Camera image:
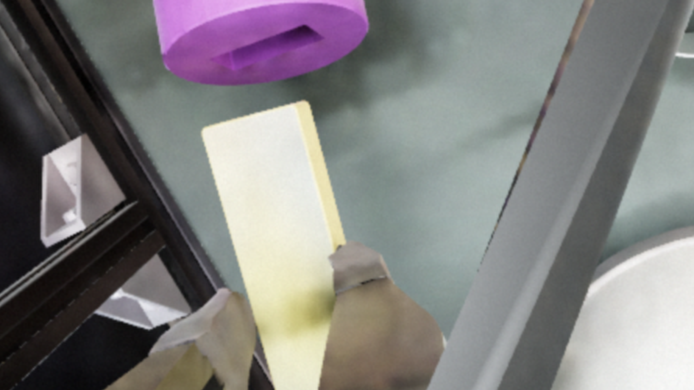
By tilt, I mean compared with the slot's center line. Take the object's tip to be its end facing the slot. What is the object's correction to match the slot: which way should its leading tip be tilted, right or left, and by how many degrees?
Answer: Right, 4.9 degrees

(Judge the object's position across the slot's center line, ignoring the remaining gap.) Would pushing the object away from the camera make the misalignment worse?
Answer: No

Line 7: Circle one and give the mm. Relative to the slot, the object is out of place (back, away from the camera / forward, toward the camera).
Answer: Forward, toward the camera, 2.0 mm

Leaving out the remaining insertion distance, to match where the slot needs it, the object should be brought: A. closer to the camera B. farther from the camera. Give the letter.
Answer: B

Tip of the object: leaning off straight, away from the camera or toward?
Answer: Toward

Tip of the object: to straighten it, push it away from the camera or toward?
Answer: Away

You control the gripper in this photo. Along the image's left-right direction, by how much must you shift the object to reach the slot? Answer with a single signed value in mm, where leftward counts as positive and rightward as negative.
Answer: -6.1 mm

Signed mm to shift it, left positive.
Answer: -6.1 mm
